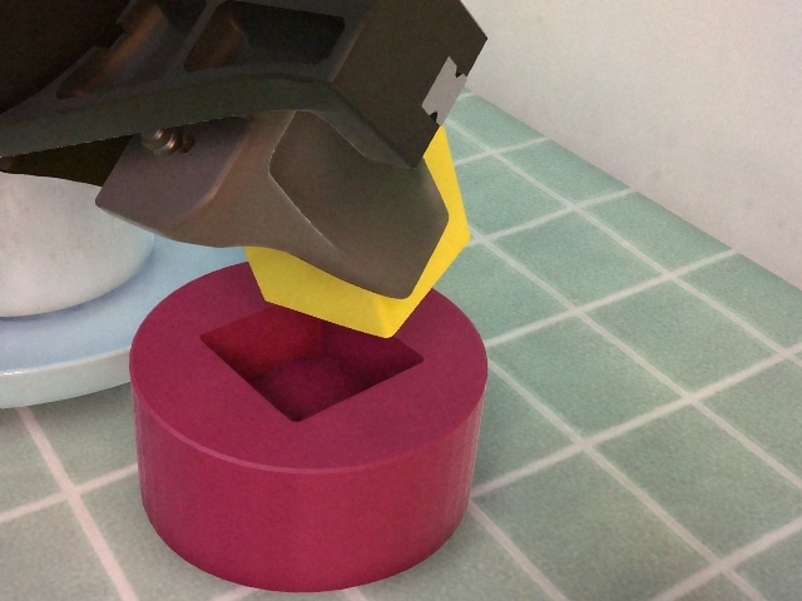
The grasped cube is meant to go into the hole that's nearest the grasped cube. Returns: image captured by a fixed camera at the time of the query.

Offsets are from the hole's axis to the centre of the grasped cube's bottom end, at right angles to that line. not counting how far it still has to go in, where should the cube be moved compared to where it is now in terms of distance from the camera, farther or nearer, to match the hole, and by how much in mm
nearer, 6.1 mm
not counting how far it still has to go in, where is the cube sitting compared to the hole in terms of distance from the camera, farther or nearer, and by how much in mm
farther, 6.1 mm
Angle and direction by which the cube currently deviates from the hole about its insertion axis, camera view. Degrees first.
16° counterclockwise
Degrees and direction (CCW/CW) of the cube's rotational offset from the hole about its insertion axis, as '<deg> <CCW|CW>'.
16 CCW
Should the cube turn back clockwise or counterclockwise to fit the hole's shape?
clockwise
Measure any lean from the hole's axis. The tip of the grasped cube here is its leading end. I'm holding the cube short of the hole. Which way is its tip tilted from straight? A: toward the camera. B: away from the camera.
B
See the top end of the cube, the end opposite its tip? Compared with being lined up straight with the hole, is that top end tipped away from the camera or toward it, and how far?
Toward the camera, 7 degrees.
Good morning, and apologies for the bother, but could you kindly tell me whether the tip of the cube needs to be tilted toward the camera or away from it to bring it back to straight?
Toward
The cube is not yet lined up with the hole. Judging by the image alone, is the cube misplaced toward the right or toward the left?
Toward the right
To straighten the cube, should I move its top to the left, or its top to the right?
Top to the right
